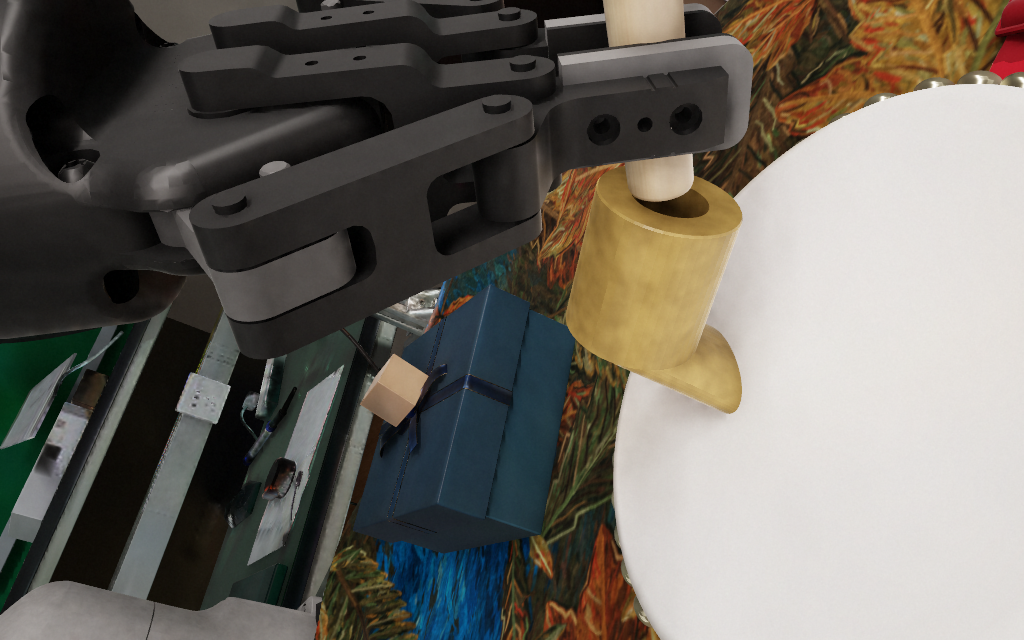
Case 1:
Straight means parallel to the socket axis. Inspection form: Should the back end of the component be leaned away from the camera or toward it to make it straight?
The back end should be leaned 8° away from the camera.
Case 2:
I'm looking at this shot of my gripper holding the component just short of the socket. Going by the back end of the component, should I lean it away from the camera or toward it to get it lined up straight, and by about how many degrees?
Away from the camera, 8°
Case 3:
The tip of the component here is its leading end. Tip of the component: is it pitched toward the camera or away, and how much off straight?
Away, 8°
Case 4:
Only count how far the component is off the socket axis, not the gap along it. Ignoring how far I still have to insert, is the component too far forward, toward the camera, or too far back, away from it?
It's too far forward.
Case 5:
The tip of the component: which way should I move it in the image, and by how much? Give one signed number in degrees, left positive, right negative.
19°
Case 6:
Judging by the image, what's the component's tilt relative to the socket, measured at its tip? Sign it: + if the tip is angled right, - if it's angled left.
19°
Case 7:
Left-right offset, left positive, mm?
2.7 mm
